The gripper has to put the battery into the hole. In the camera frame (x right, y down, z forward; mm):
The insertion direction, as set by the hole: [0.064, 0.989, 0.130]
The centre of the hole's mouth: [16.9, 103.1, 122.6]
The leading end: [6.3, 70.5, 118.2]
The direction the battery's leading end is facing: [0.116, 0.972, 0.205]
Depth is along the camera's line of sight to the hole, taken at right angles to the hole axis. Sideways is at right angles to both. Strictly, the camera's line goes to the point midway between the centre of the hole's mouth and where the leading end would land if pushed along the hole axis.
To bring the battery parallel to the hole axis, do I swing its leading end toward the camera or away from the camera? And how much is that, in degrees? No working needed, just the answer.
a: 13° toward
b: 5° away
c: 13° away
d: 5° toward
d
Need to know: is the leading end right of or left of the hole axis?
Left
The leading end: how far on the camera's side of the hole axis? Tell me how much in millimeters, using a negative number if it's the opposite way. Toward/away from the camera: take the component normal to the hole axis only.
0.5
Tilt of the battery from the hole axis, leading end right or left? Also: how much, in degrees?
Right, 3°
